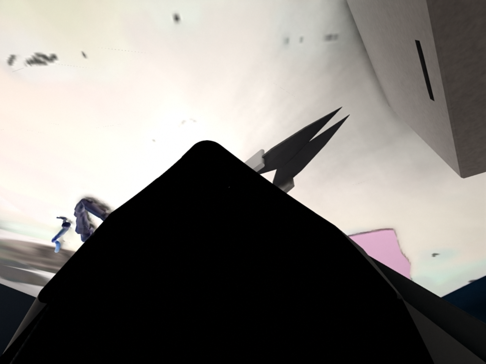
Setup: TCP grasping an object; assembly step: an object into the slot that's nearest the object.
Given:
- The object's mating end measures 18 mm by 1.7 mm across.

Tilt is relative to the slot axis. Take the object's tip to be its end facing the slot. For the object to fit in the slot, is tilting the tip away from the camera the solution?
Yes
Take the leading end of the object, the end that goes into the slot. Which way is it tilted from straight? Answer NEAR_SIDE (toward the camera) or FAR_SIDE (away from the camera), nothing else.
NEAR_SIDE
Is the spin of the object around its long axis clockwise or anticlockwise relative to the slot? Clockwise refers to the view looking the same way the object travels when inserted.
Clockwise
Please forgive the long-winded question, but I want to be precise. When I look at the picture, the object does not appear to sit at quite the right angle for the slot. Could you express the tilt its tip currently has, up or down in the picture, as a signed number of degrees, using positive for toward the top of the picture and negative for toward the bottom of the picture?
+10°
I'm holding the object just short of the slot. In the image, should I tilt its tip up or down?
Down
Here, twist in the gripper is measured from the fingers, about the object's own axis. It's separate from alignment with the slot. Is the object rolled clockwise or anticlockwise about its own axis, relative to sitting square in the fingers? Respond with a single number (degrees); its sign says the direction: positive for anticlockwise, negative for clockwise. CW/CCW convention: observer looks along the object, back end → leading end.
-12
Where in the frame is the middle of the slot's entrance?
[425, 72]
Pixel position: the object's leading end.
[346, 110]
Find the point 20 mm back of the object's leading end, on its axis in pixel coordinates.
[298, 150]
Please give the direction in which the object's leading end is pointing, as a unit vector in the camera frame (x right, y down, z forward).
[0.60, -0.55, -0.58]
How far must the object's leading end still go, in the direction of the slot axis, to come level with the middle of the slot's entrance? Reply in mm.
19.3 mm
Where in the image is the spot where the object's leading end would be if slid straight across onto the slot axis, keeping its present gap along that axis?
[349, 116]
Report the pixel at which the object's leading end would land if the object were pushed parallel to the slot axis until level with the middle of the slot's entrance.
[421, 65]
